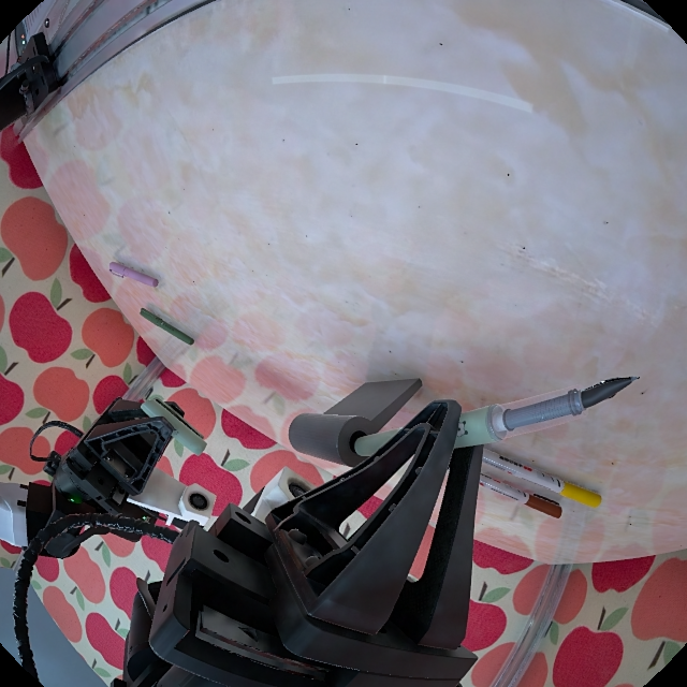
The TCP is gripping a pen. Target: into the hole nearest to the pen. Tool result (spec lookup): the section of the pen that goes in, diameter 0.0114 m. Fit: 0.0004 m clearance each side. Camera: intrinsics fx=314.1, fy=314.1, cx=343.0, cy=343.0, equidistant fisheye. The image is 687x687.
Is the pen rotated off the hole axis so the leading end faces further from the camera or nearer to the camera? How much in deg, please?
9° further

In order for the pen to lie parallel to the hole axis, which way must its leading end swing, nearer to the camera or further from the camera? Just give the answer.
nearer

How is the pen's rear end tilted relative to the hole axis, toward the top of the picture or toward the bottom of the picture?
up

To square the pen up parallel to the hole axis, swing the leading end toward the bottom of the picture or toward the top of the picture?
up

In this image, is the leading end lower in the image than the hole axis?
yes

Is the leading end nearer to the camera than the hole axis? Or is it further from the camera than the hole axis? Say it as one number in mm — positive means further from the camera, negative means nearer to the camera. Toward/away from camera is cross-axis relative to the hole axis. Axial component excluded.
0.0
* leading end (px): (361, 446)
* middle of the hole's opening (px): (358, 442)
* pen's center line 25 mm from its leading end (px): (391, 442)
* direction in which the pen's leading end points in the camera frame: [-0.49, 0.34, 0.80]
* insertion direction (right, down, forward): [-0.59, 0.15, 0.79]
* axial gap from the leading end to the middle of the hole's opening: 2.7 mm
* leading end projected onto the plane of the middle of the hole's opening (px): (358, 446)
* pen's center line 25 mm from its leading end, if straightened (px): (397, 452)
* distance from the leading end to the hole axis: 2.1 mm
